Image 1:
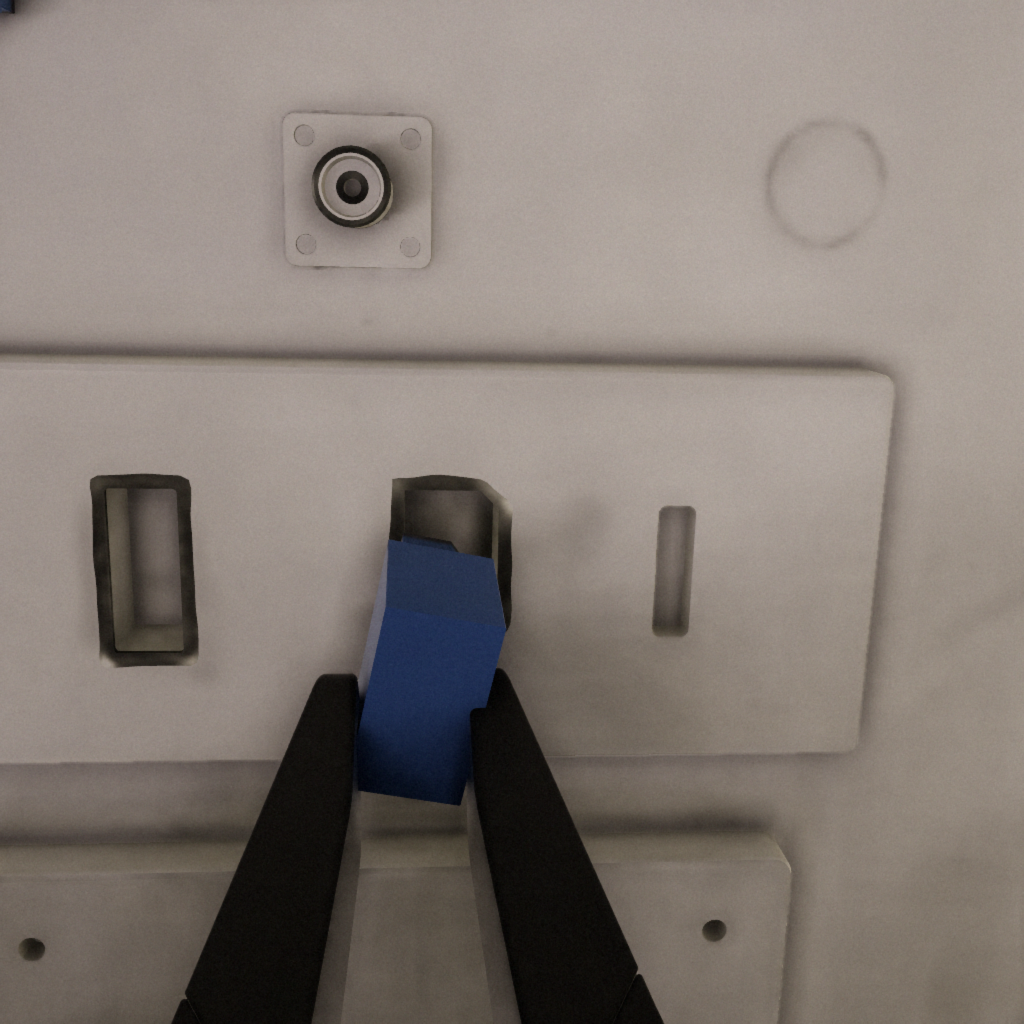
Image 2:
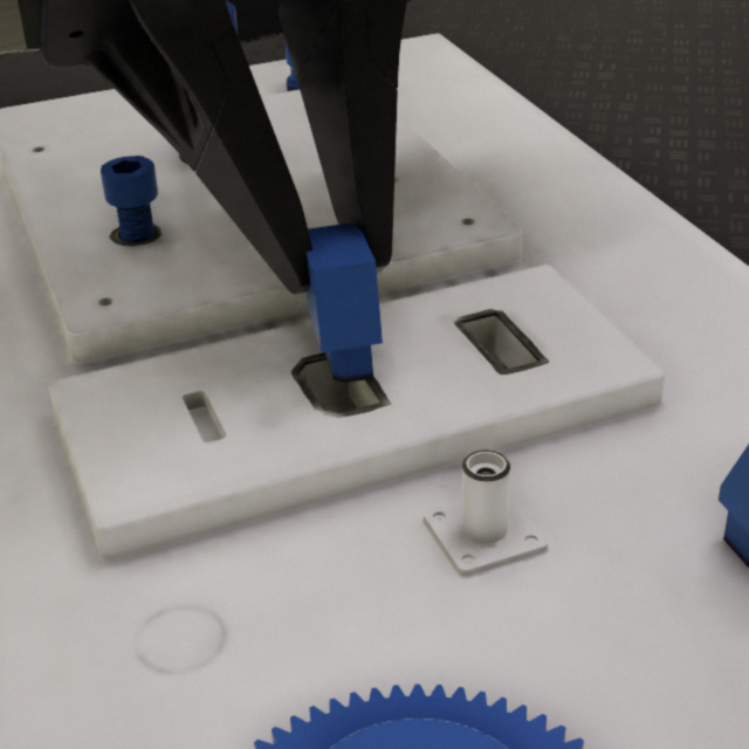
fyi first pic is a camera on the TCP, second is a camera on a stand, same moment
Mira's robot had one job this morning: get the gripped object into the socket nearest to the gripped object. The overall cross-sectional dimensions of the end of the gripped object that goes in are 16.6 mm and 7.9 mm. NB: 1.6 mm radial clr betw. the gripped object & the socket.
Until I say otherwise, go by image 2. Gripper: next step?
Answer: Swing the gripped object's back end 2.5 deg right and 6.3 deg to the near side, pivoting on its leading end. Turn it 11.3 deg counterclockwise, as seen from its back end. Shift the gripped object 2.3 mm left and 4.5 mm to the near side. Then slide it straight in.

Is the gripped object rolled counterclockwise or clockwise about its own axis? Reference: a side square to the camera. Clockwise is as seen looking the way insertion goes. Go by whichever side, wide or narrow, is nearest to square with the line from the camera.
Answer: counterclockwise

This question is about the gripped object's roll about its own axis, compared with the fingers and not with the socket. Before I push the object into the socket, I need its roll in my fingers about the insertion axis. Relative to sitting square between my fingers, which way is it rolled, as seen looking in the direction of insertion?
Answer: Clockwise
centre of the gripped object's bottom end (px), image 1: [421, 600]
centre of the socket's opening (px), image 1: [451, 568]
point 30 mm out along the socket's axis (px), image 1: [460, 656]
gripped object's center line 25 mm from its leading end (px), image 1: [424, 704]
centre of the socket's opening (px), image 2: [337, 382]
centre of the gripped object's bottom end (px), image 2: [347, 362]
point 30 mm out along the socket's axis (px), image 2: [330, 253]
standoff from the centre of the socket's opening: 1.7 mm
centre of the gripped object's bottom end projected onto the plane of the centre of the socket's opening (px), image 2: [348, 369]
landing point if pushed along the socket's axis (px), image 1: [421, 595]
